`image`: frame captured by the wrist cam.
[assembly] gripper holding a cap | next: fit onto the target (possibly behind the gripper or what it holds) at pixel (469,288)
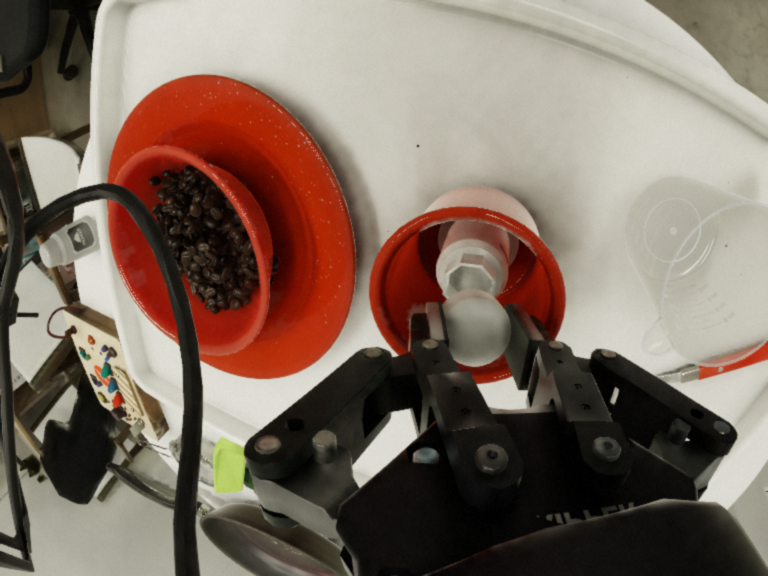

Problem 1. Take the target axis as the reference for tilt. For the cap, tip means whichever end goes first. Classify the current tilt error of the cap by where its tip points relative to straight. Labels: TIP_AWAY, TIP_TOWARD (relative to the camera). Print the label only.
TIP_AWAY
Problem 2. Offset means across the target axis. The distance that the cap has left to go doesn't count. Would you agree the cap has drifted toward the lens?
No
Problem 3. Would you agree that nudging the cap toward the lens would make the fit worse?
No
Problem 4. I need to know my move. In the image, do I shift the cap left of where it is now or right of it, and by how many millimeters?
Left of it, 4.2 mm
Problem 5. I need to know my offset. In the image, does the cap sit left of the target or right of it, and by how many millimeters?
Right of it, 4.2 mm
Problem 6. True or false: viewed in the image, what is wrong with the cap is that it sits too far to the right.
True
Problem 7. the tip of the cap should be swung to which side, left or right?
right
